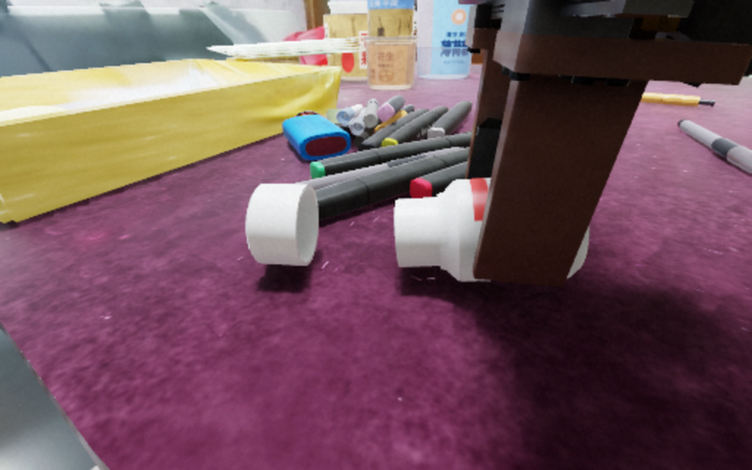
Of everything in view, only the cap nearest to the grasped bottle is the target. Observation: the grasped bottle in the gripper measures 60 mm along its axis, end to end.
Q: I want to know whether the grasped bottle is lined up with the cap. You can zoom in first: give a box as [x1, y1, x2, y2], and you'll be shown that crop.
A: [280, 100, 520, 340]
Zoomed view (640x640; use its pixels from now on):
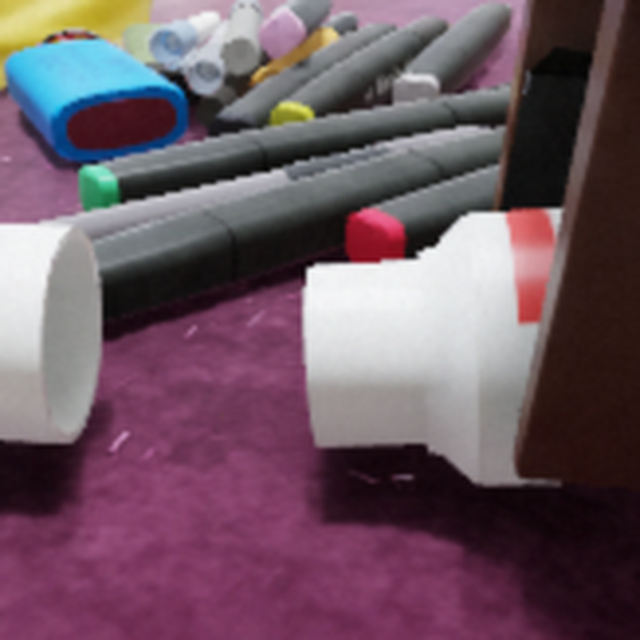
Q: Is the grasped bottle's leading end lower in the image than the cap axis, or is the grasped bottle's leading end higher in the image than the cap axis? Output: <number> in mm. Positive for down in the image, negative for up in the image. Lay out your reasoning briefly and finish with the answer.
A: Leading end at (314, 356), cap at (74, 335)
Gap along the axis ≈ 33.9 mm
Pushed straight in, it lands at (75, 346)
Its miss has a component of 10.8 px down in the image
Scale that way ≈ 7.09 px/mm
Offset = 10.8 / 7.09 = 1.5 mm
Final answer: 1.5
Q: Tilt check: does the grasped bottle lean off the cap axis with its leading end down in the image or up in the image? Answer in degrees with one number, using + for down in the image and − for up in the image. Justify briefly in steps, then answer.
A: Leading end at (314, 356)
20 mm back along its center line: (462, 350)
If it were straight, that would be at (461, 362)
The difference has a component of 12.8 px up in the image
At about 7.38 px/mm, that's 12.8 / 7.38 = 1.7 mm
Its rear end leans asin(1.7 / 20) = 5° that way, so its leading end points down in the image
Final answer: 5
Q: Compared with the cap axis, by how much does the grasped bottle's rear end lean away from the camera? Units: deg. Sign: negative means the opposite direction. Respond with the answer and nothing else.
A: -3
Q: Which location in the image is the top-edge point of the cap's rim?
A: (78, 236)
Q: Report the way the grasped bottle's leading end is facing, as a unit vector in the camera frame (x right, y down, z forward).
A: [-0.99, 0.04, 0.15]
